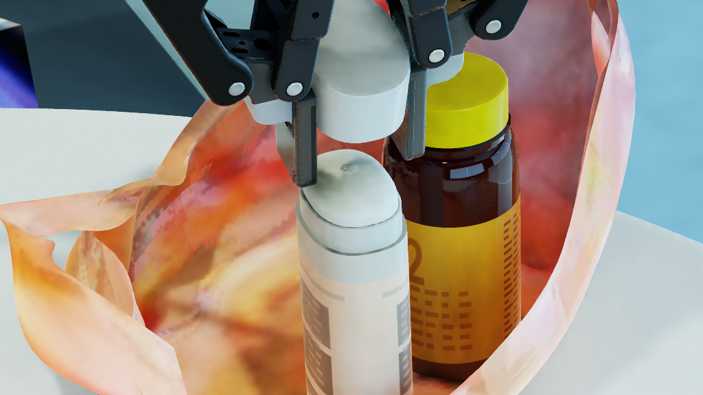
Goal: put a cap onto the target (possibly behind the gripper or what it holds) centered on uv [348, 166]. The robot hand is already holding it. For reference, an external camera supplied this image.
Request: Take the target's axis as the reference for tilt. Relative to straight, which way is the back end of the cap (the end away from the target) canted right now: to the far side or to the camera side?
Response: Camera side

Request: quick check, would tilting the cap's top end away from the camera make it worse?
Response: no

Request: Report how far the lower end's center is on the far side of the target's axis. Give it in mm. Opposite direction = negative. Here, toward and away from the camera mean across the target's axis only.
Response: 4

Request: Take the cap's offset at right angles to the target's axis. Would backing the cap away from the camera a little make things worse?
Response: Yes

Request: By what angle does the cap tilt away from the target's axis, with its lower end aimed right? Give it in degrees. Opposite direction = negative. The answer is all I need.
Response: -5.8

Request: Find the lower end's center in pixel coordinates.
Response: (347, 89)

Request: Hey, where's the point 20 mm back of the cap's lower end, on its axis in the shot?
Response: (352, 44)

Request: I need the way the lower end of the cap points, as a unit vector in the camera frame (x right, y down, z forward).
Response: [-0.07, 0.65, 0.76]

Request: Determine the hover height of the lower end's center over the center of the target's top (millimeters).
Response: 25 mm

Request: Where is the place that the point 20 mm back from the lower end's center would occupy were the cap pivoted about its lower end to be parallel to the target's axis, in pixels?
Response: (345, 32)

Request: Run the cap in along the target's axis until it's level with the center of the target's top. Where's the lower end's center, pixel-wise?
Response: (350, 158)
